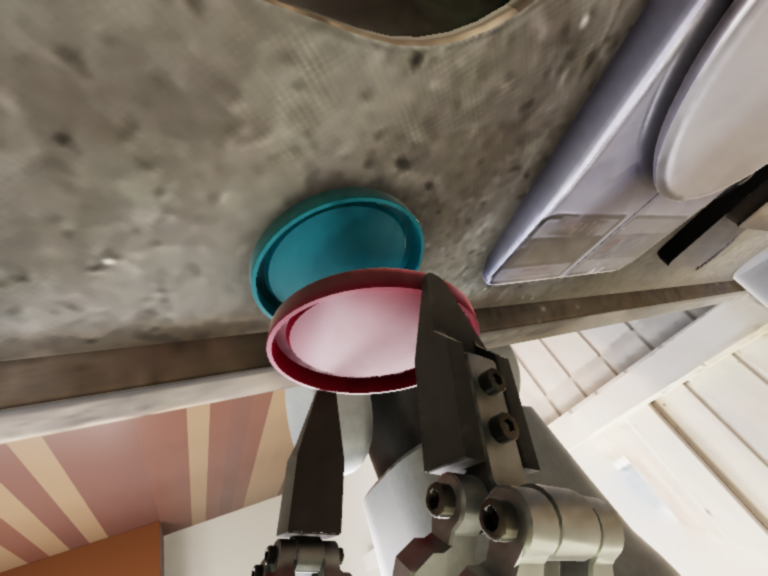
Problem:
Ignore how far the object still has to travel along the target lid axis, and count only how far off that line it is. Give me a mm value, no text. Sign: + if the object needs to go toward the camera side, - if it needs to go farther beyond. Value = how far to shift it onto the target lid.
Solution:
2

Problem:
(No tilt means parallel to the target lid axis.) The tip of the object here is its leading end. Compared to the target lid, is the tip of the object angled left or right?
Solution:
Right.

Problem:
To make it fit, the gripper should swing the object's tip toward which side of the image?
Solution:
Left

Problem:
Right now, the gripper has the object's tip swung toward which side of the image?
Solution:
Right
